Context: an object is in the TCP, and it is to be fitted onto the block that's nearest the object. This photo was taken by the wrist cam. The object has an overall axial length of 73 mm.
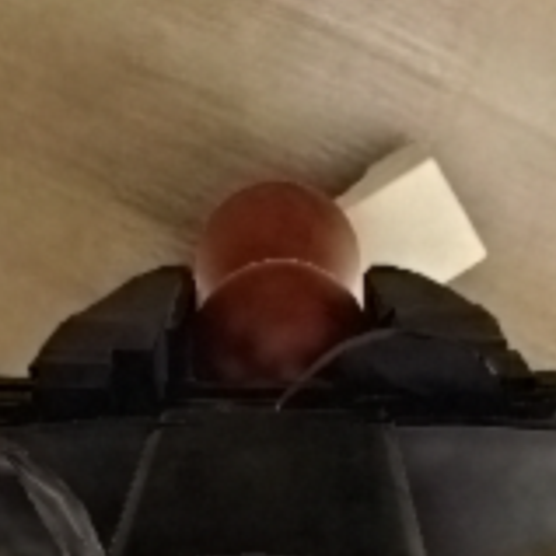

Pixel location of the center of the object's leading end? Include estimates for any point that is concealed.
(278, 260)
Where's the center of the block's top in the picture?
(353, 273)
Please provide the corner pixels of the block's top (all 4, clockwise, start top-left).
(214, 288), (431, 155), (489, 256), (277, 381)
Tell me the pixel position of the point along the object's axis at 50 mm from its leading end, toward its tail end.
(280, 335)
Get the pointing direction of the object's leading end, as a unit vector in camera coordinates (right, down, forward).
[0.10, -0.16, 0.98]
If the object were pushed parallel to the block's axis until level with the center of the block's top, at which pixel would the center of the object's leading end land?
(278, 256)
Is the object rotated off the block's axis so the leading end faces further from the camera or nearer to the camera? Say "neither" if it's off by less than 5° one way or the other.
neither
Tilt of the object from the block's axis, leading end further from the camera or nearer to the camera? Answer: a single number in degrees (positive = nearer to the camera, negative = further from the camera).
0
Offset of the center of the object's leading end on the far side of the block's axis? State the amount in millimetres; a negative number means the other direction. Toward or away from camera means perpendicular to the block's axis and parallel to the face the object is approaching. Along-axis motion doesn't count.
-7.0
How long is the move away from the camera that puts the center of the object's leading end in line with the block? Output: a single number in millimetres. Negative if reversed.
+7.0
